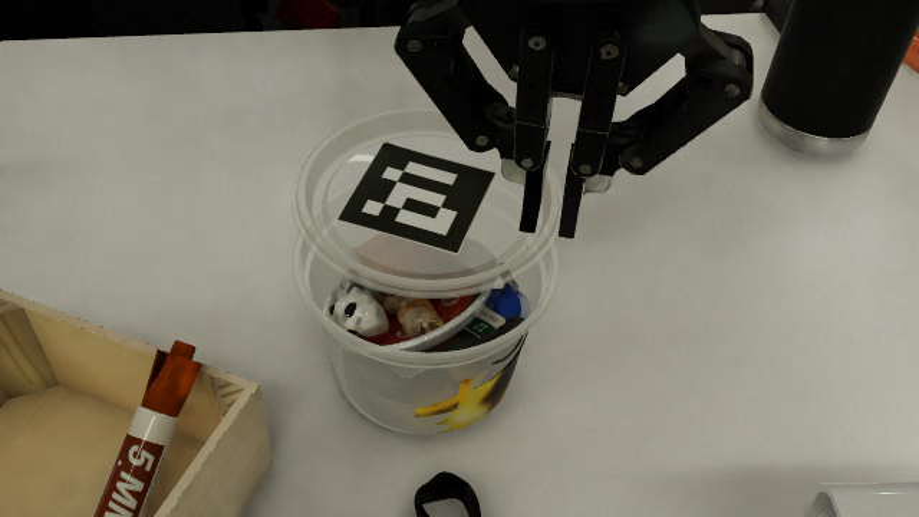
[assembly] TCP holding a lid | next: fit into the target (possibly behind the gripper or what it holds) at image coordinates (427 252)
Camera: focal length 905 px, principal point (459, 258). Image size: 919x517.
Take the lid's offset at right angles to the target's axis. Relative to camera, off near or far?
Far

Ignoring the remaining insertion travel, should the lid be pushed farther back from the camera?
No.
